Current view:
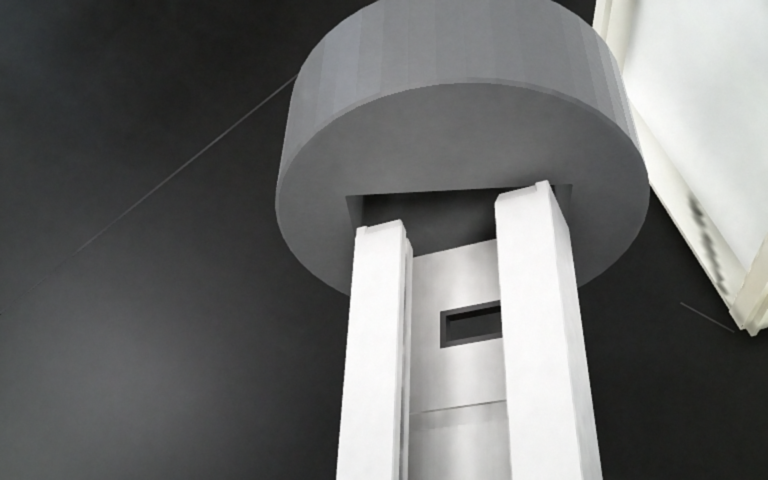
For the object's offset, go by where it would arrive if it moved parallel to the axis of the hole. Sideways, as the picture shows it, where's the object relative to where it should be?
Too far right
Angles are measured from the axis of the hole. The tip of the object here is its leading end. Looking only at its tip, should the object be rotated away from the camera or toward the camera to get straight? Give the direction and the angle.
Away from the camera, 2°
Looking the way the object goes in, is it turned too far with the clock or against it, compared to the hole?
Against it
